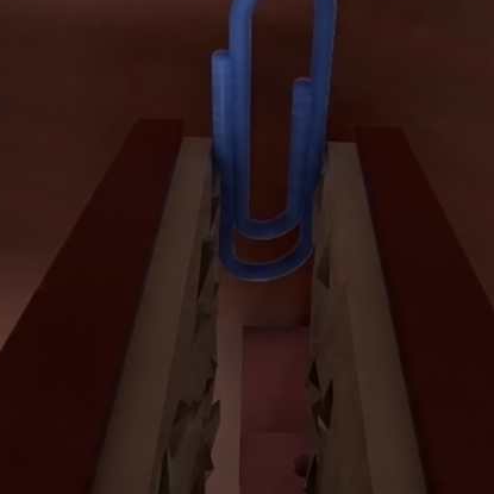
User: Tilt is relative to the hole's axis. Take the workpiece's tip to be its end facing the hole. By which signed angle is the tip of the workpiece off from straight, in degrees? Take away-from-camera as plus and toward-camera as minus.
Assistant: -4°
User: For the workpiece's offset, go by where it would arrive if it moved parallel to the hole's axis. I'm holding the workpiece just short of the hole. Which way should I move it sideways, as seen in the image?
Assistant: Right.
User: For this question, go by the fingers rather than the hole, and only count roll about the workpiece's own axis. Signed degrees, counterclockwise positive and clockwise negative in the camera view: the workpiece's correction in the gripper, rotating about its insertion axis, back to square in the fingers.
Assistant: -14°
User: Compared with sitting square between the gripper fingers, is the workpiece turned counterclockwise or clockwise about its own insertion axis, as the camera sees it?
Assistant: Counterclockwise
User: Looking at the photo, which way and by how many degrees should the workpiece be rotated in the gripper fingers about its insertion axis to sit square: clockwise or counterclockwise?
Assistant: clockwise, 14°
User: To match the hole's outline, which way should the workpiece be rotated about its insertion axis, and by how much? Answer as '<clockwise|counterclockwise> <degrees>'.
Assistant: clockwise 13
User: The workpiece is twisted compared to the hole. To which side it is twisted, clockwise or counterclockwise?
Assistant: Counterclockwise
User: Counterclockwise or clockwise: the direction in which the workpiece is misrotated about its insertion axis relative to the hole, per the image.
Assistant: counterclockwise
